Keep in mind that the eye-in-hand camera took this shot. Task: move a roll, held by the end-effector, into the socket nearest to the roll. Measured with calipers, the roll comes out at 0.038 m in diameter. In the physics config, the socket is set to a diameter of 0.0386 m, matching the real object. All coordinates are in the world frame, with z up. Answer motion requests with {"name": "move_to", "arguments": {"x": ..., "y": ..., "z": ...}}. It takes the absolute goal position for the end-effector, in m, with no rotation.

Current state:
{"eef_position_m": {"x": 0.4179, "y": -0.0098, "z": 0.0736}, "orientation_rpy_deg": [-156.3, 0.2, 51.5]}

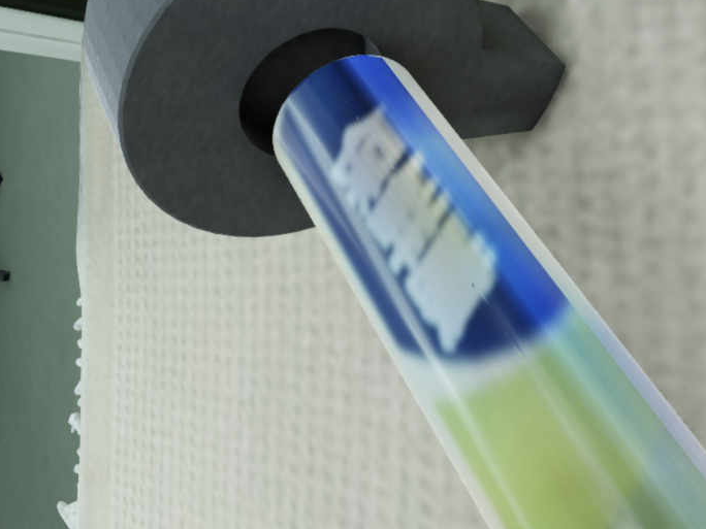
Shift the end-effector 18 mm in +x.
{"name": "move_to", "arguments": {"x": 0.4359, "y": -0.0098, "z": 0.0736}}
